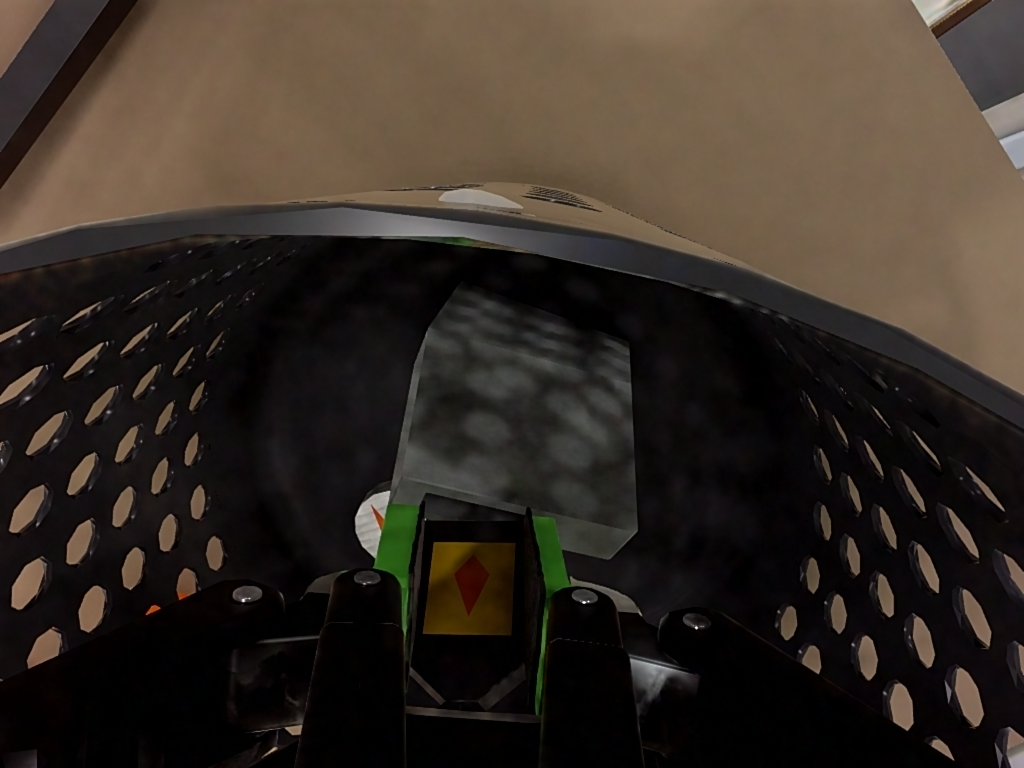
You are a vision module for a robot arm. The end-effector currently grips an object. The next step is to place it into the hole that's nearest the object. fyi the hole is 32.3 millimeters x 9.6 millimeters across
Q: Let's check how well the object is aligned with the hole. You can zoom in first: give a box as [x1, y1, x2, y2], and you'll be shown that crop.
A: [270, 318, 720, 768]
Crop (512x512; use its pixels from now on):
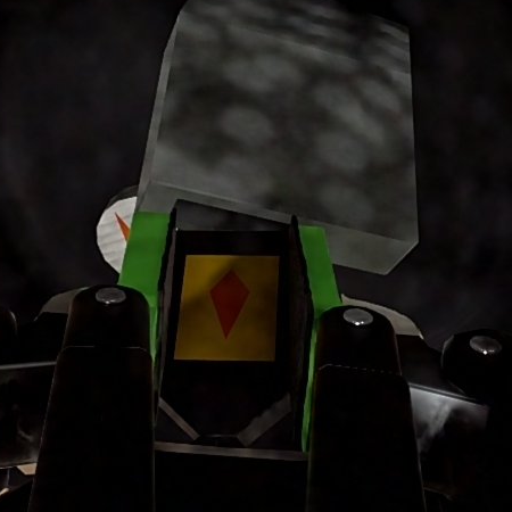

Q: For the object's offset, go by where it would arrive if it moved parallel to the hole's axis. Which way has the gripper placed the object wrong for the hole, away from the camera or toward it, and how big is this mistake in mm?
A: Toward the camera, 10.3 mm.

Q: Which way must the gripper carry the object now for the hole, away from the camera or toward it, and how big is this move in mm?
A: Away from the camera, 10.3 mm.

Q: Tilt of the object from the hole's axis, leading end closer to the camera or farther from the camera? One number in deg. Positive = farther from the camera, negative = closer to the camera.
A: +1

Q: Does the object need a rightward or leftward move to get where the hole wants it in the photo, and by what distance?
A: Rightward, 0.7 mm

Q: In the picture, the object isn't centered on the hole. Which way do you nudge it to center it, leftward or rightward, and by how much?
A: Rightward, 0.7 mm

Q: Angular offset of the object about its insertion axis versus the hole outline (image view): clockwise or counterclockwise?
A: counterclockwise

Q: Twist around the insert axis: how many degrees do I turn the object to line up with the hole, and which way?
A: 22°, clockwise

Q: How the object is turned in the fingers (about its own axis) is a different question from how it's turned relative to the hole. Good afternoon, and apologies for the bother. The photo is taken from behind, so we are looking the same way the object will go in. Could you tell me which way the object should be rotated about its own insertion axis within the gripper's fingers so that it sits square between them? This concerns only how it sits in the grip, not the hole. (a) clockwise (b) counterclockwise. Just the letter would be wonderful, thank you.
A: a

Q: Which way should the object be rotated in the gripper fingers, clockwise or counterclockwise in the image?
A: Clockwise

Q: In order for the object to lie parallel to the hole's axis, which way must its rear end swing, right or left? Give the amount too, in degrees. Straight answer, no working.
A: 1° left

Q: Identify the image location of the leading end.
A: (236, 239)

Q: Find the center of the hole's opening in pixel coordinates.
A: (241, 224)

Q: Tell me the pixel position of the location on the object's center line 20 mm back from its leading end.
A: (229, 329)

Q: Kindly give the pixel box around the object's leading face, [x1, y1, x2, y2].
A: [172, 229, 299, 249]

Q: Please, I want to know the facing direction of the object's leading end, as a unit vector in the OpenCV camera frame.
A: [0.04, -0.76, 0.65]

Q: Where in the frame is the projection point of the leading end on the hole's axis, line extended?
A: (237, 262)

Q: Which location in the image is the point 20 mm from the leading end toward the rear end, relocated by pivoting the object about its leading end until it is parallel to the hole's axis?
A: (227, 329)

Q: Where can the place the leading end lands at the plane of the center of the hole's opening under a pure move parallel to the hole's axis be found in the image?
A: (240, 200)

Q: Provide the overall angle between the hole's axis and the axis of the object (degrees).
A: 1

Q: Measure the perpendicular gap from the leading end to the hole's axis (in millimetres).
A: 10.3
